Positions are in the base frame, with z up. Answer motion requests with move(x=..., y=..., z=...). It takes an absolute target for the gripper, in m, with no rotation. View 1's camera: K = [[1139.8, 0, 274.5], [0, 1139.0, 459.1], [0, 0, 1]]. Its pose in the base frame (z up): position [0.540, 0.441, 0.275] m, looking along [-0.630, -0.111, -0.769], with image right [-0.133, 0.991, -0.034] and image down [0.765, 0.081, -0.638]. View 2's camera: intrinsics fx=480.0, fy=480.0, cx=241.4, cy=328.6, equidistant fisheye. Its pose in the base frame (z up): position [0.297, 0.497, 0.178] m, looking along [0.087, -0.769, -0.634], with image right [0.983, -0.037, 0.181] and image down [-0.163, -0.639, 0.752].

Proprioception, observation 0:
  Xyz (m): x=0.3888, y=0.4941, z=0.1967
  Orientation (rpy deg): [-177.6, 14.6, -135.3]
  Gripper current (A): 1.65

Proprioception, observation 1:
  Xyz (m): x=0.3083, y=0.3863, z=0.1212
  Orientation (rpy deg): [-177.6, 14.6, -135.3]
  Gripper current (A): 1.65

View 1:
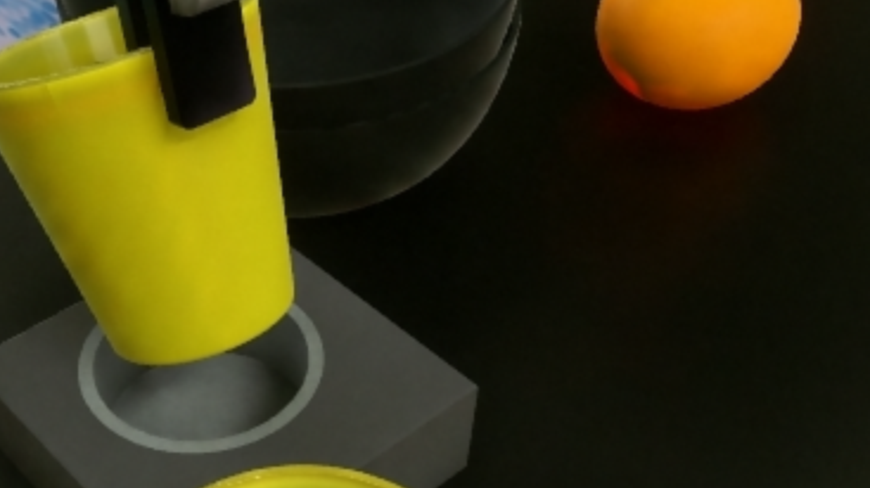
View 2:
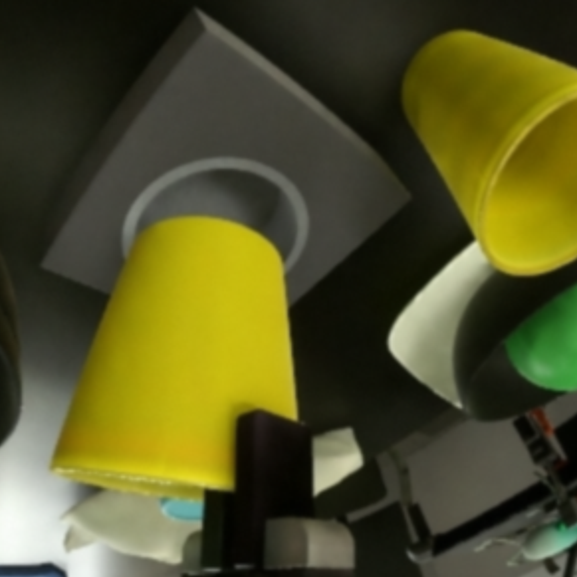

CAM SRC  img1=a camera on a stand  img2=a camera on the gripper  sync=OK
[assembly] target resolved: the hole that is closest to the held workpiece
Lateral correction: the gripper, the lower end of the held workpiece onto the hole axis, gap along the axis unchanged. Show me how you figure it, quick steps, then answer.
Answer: Now at x=0.3083, y=0.3863, z=0.1212
Move by x=0.0053, y=-0.0009, z=0.0000
x: 0.3083 + 0.0053 = 0.3136
y: 0.3863 - 0.0009 = 0.3854
z: 0.1212 + 0.0000 = 0.1212
Final answer: move(x=0.3136, y=0.3854, z=0.1212)
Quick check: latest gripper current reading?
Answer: 1.65 A
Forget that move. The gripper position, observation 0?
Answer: x=0.3888, y=0.4941, z=0.1967
